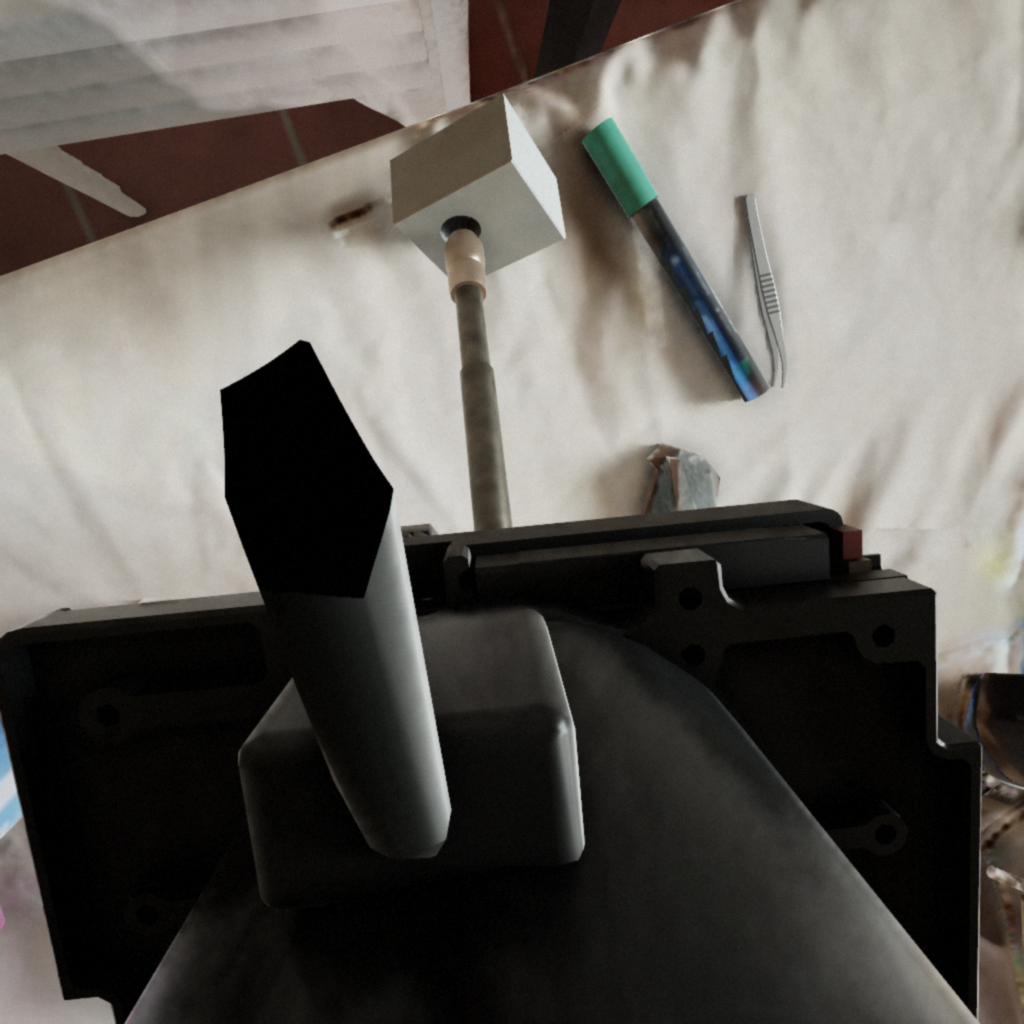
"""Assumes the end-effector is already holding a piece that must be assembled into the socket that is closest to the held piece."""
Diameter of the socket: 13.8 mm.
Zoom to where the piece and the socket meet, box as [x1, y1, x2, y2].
[400, 170, 600, 370]
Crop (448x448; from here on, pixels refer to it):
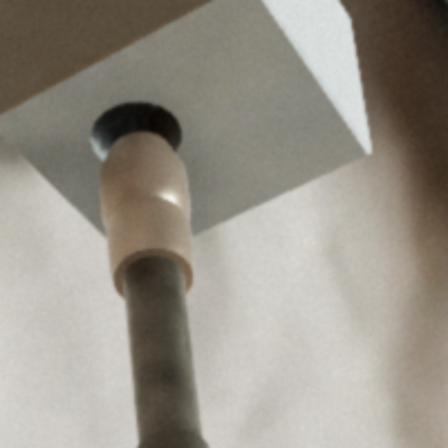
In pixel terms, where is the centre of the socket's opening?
(136, 137)
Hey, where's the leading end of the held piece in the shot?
(140, 153)
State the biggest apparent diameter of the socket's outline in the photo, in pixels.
91
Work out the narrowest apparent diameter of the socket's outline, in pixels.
67
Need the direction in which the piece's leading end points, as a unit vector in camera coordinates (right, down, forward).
[-0.11, -0.89, 0.45]
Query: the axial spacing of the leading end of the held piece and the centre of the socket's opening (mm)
3
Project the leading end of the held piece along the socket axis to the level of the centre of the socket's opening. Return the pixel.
(138, 138)
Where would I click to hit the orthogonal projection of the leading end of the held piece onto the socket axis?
(137, 152)
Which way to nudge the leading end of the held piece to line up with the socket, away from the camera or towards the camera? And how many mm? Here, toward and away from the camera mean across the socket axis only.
0 mm
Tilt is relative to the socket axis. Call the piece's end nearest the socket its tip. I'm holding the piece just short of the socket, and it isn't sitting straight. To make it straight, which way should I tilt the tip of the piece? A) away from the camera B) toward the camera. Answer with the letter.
B
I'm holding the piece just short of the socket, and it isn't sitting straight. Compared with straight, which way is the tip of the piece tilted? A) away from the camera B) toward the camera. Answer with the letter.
A
